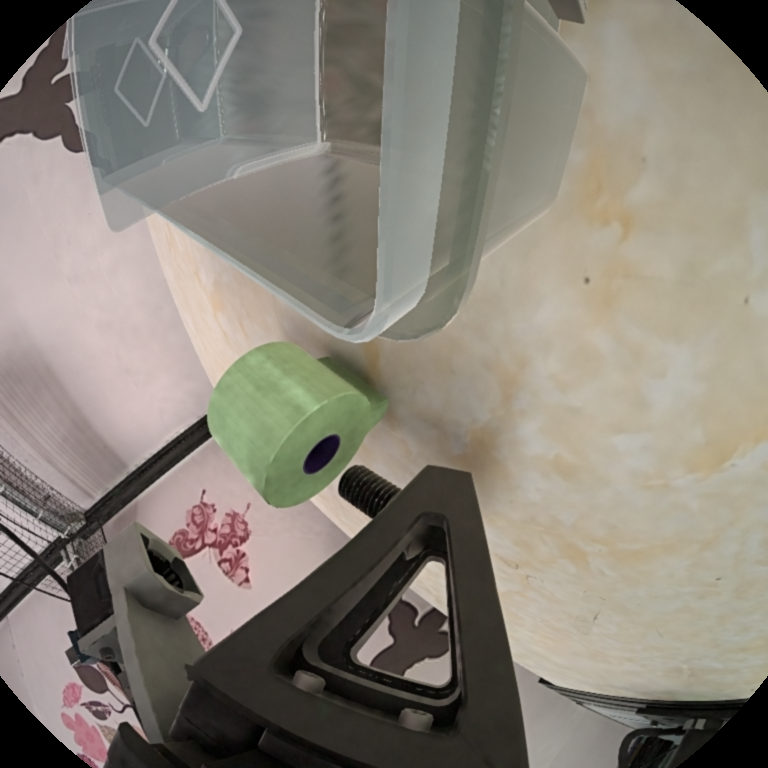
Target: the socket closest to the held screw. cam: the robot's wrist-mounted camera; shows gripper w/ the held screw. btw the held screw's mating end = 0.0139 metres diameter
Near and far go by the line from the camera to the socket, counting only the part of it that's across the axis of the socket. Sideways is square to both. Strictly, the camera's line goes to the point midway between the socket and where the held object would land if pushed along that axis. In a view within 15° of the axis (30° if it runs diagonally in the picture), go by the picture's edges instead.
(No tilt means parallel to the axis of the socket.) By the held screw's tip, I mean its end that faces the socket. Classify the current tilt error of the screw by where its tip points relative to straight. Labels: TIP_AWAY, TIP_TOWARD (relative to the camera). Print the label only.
TIP_AWAY
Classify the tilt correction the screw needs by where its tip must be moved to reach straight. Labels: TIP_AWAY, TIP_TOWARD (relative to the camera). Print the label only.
TIP_TOWARD
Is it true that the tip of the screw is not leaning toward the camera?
Yes
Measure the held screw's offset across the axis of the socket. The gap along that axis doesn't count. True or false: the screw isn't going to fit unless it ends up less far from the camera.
True
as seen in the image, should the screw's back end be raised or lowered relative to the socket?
it should be lowered.
